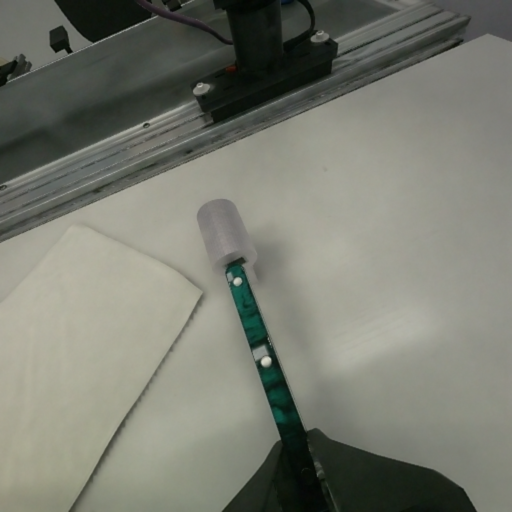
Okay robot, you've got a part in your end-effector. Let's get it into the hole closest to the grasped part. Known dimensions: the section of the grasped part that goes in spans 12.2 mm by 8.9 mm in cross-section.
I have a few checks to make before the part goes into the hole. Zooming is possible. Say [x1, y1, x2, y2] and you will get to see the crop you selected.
[190, 230, 290, 330]
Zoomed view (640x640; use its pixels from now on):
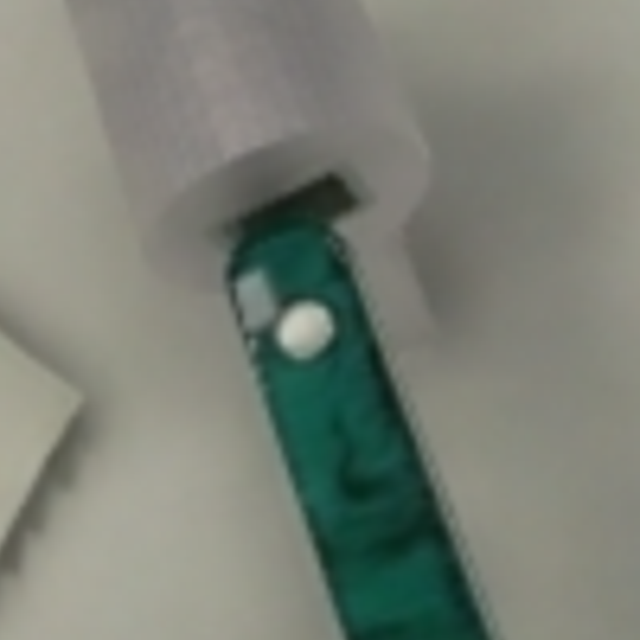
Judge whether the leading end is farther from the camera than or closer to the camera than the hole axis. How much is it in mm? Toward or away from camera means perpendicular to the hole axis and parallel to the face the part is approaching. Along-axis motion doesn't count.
0.1 mm closer
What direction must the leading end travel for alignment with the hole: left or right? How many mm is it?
1.8 mm right
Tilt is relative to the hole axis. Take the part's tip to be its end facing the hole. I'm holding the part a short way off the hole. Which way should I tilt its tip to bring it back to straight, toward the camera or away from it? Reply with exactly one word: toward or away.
away
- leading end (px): (278, 231)
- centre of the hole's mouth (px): (292, 216)
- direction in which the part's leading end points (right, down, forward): [-0.36, -0.85, 0.39]
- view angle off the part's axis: 67.6°
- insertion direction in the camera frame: [-0.36, -0.81, 0.47]
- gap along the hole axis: 1.1 mm
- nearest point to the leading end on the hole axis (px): (296, 225)
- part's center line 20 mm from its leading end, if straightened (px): (344, 409)
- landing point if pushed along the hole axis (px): (275, 221)
